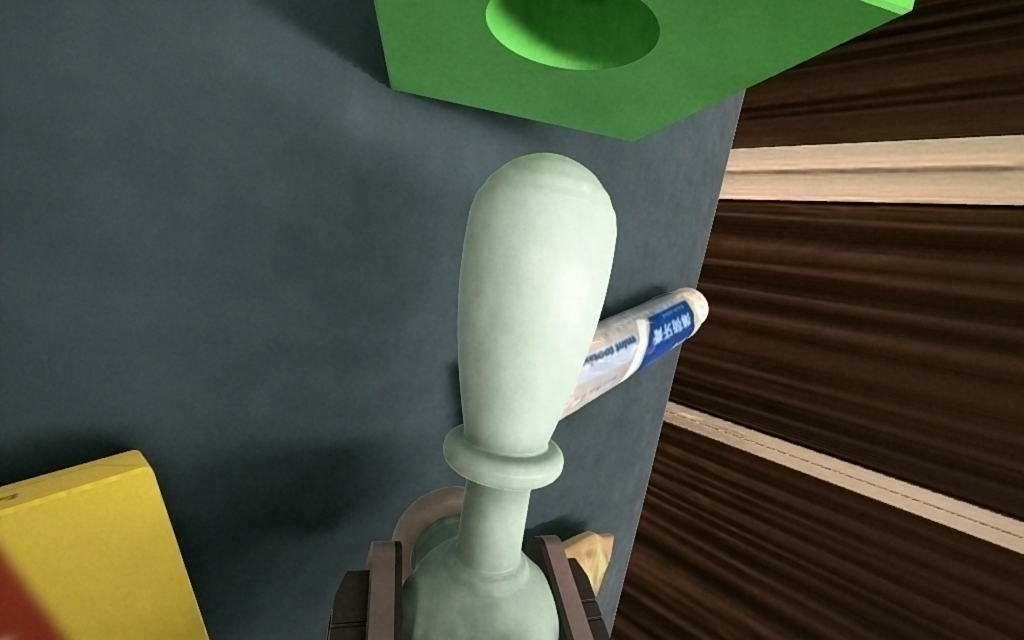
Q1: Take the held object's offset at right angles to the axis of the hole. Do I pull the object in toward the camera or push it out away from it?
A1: Pull it in toward the camera, 4.8 mm.
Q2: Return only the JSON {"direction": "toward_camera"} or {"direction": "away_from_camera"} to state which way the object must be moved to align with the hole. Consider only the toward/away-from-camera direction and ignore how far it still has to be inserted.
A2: {"direction": "toward_camera"}
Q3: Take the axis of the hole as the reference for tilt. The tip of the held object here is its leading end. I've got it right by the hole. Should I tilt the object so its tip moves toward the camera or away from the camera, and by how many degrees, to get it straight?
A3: Tip toward the camera, 3°
